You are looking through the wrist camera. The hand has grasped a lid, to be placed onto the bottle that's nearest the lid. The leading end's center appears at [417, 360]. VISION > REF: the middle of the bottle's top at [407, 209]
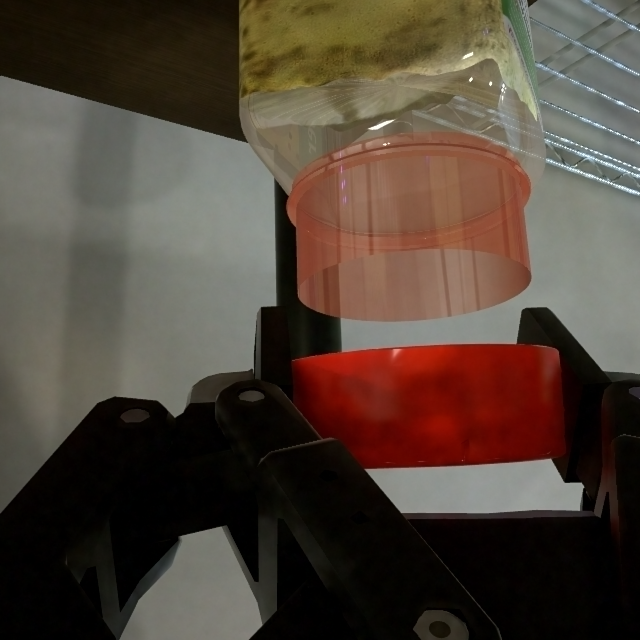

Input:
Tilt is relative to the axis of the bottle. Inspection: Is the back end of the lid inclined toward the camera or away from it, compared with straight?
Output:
The back end is inclined 7° away from the camera.

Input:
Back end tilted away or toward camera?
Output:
away

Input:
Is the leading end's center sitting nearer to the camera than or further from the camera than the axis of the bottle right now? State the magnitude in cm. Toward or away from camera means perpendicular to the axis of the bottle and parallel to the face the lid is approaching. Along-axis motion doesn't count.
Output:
Nearer, 0.01 cm

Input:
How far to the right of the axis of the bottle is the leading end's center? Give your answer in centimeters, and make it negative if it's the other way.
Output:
0.00
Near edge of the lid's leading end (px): [416, 345]
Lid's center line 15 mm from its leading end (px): [421, 434]
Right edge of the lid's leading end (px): [556, 352]
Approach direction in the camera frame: [-0.03, -0.96, 0.27]
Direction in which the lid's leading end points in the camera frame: [-0.04, -0.99, 0.15]
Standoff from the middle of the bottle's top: 3.33 cm
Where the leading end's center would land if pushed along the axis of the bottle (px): [406, 209]
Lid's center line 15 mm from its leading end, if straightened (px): [422, 433]
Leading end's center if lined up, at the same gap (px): [417, 360]
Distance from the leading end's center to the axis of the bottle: 0.01 cm
